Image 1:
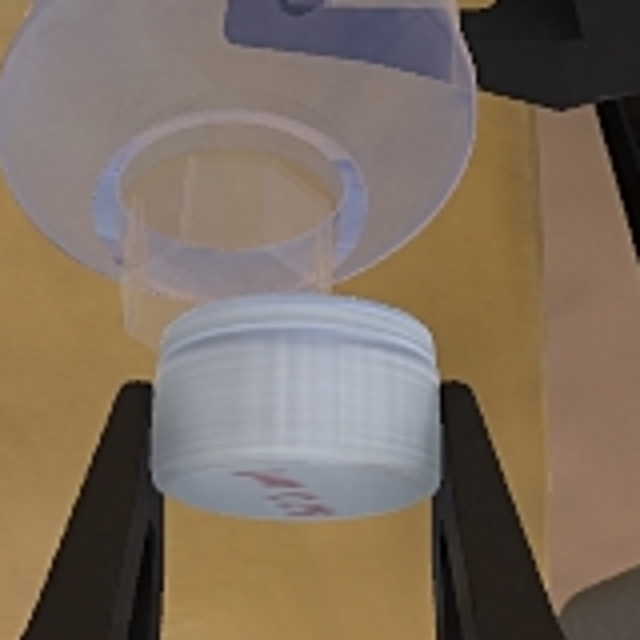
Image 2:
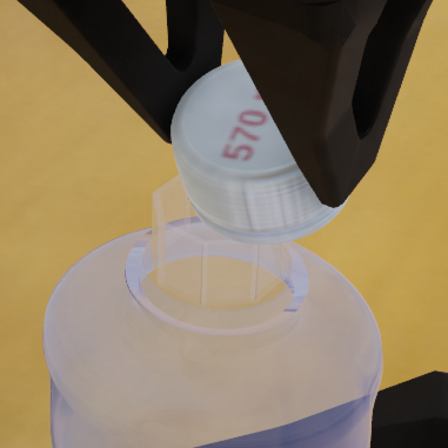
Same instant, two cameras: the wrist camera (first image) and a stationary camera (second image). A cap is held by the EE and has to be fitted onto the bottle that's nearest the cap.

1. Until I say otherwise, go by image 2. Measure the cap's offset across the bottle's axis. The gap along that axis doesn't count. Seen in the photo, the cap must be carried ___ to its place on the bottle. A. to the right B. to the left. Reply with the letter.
B
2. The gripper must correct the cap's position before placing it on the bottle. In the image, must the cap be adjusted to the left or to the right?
To the left
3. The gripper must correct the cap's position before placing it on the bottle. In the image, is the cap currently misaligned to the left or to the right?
To the right
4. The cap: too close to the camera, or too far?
Too close
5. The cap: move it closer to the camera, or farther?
Farther
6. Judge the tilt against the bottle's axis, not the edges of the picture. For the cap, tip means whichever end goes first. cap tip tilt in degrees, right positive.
10
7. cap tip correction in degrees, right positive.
-10
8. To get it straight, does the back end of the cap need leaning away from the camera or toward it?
Away from the camera
